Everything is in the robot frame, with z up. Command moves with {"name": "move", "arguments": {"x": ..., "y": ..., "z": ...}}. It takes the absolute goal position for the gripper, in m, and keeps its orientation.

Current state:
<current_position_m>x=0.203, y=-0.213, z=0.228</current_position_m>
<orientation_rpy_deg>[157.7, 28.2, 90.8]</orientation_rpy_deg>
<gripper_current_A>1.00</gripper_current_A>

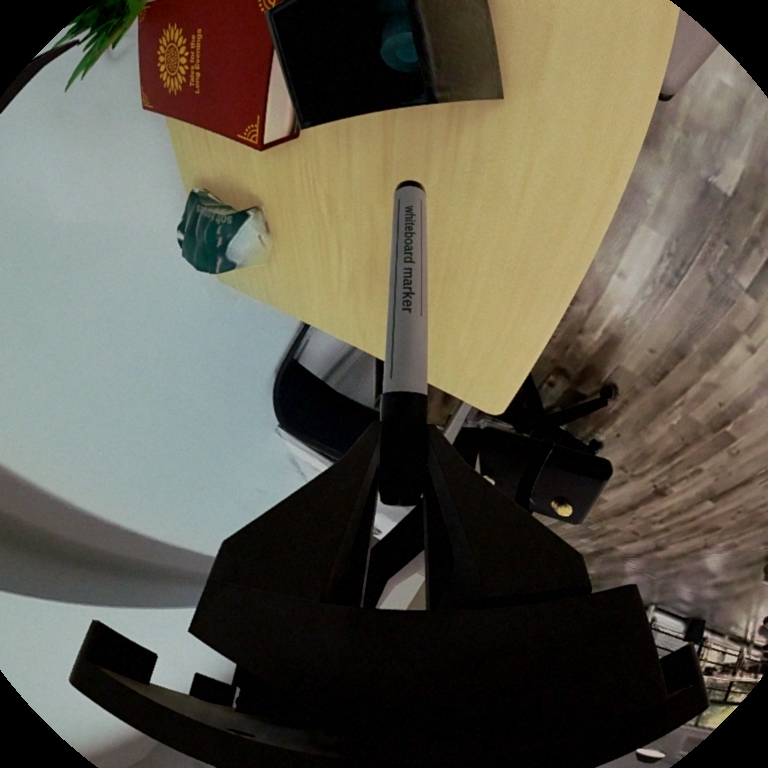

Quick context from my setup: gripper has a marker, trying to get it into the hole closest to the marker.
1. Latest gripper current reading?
1.00 A
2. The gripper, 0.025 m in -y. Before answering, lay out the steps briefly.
Now at x=0.203, y=-0.213, z=0.228
Move by x=0.000, y=-0.025, z=0.000
x: 0.203 + 0.000 = 0.203
y: -0.213 - 0.025 = -0.238
z: 0.228 + 0.000 = 0.228
Final answer: {"name": "move", "arguments": {"x": 0.203, "y": -0.238, "z": 0.228}}
